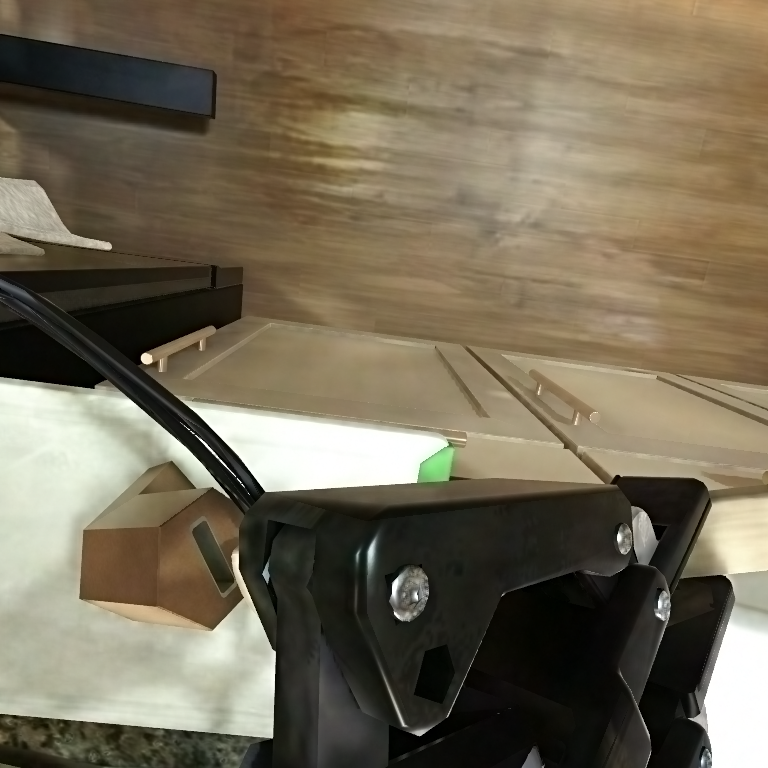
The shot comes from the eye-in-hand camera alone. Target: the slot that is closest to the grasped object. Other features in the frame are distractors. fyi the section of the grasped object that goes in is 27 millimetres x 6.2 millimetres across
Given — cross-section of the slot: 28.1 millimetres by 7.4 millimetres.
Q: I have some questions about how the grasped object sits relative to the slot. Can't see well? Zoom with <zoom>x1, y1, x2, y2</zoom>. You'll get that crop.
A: <zoom>90, 480, 330, 720</zoom>
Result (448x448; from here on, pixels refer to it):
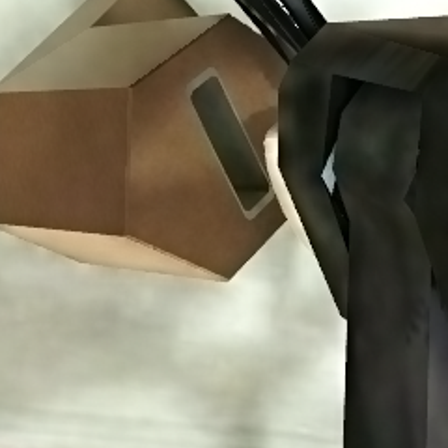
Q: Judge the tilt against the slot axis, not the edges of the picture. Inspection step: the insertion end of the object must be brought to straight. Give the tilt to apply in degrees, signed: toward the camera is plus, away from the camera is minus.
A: -8°
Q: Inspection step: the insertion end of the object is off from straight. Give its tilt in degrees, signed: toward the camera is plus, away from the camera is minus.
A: 8°
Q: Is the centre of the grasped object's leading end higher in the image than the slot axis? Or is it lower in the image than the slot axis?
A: Lower
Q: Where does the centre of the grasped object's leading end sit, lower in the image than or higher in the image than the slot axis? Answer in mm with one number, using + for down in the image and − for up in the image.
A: 8.0
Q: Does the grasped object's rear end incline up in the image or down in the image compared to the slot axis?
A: Up
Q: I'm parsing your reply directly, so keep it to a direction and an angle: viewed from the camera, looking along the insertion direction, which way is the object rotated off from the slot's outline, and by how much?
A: clockwise 4°
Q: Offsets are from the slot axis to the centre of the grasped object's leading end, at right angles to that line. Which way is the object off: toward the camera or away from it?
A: Away from the camera, 4.1 mm.
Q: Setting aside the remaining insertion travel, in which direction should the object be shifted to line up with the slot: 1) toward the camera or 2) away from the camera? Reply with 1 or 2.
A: 1
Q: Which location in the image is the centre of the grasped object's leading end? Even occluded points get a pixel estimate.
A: [282, 188]
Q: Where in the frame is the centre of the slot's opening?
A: [230, 143]
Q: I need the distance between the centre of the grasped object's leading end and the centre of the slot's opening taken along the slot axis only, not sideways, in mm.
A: 12.2
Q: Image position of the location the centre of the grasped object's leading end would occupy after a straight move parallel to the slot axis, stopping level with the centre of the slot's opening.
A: [241, 186]
